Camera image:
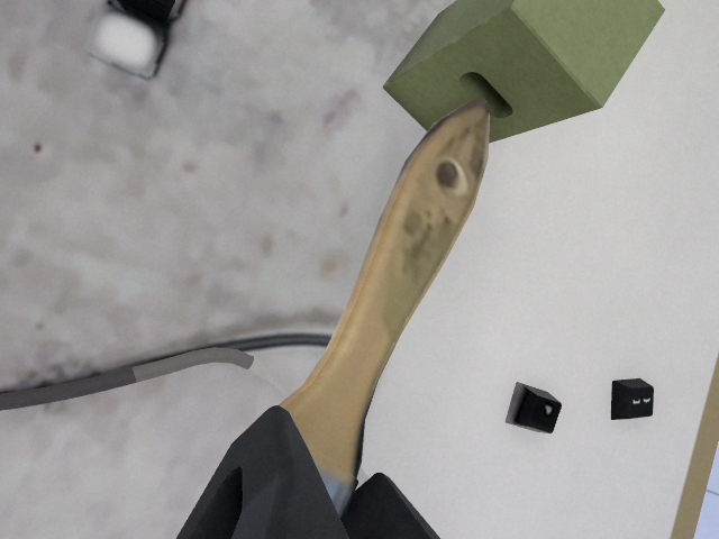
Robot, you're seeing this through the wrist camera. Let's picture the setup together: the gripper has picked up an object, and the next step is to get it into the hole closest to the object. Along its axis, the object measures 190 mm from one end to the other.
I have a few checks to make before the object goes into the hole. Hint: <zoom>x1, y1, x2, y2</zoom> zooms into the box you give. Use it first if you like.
<zoom>350, 40, 560, 250</zoom>
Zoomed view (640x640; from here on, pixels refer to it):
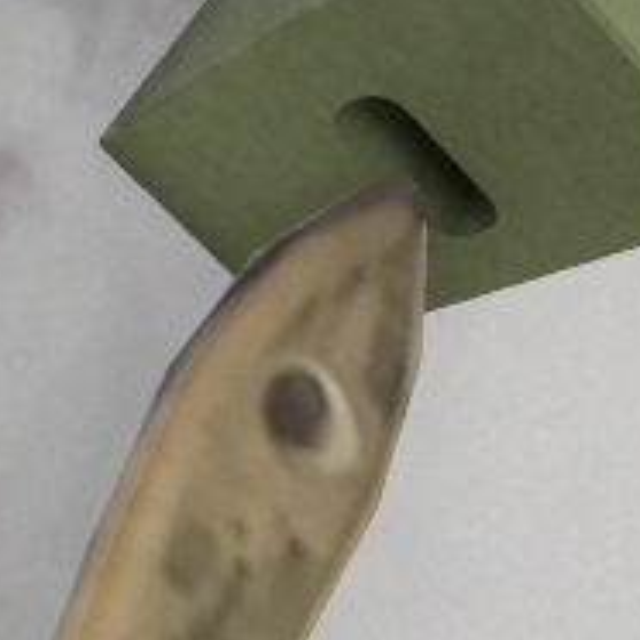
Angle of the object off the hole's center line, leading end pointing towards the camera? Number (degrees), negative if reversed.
-15
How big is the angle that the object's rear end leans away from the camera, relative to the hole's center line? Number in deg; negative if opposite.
-15
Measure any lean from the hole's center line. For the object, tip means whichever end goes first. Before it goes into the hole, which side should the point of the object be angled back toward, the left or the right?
It should be angled back toward the right.
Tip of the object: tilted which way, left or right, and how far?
7° to the left
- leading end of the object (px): (398, 188)
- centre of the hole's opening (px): (414, 168)
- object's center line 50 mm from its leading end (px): (215, 575)
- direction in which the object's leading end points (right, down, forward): [0.40, -0.78, 0.47]
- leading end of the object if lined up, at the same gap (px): (397, 191)
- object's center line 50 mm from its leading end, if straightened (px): (113, 588)
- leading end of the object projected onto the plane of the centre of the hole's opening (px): (414, 165)
